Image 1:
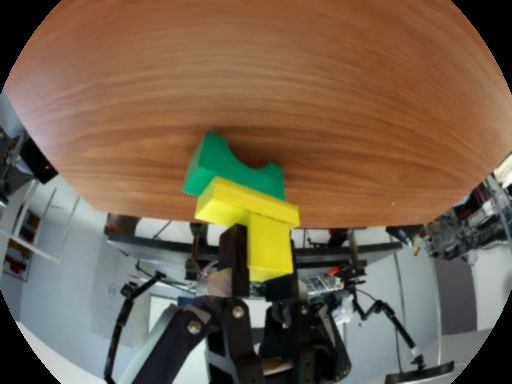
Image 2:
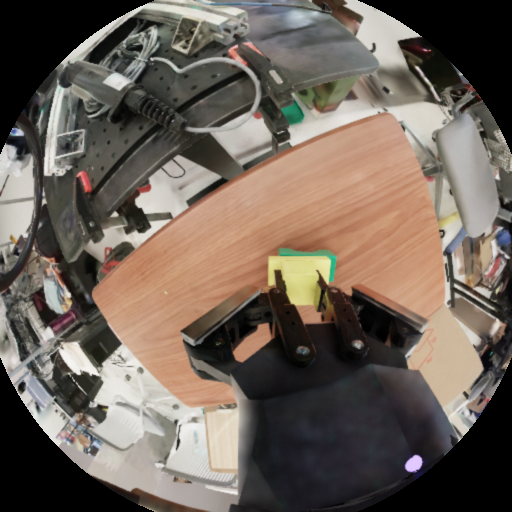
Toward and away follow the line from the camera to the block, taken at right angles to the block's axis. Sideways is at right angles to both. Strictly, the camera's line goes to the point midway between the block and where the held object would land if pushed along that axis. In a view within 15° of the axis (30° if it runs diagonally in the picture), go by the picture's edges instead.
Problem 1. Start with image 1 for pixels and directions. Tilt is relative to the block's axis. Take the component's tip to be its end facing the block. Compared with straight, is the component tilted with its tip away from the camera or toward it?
It's tilted with its tip away from the camera.
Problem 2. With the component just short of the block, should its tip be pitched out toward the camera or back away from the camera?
Out toward the camera
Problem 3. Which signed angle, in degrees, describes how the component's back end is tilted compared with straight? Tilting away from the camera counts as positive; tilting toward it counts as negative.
-5°
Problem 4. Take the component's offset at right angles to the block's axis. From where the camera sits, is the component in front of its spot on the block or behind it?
behind
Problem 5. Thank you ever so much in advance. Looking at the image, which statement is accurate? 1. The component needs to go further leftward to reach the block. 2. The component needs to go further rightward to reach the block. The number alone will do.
1
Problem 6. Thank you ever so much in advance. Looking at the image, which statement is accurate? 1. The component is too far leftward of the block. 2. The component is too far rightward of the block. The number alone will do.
2
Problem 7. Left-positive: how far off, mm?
-5 mm
